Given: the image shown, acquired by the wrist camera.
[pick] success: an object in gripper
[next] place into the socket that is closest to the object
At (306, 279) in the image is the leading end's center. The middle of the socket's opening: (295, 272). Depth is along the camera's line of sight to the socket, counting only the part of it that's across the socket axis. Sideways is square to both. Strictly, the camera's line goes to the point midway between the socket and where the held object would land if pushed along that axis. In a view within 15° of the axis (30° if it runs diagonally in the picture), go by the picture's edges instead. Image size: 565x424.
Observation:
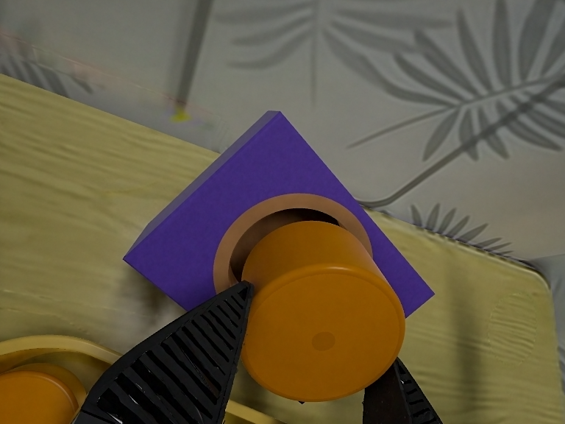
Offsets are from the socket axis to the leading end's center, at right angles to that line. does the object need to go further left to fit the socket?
yes

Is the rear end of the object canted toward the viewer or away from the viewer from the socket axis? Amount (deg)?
2 degrees away

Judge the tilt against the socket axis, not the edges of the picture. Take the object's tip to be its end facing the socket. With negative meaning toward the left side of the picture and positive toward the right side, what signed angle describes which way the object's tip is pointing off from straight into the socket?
+5°

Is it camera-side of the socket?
No.

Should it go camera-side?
Yes.

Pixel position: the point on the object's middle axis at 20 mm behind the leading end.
(314, 308)

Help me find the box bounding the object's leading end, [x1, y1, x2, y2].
[242, 219, 370, 331]

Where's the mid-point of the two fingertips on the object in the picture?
(317, 311)

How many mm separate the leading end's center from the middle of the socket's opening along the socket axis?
4.2 mm

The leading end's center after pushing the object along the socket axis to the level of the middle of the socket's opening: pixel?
(304, 274)

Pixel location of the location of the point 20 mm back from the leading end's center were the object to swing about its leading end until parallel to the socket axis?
(318, 305)
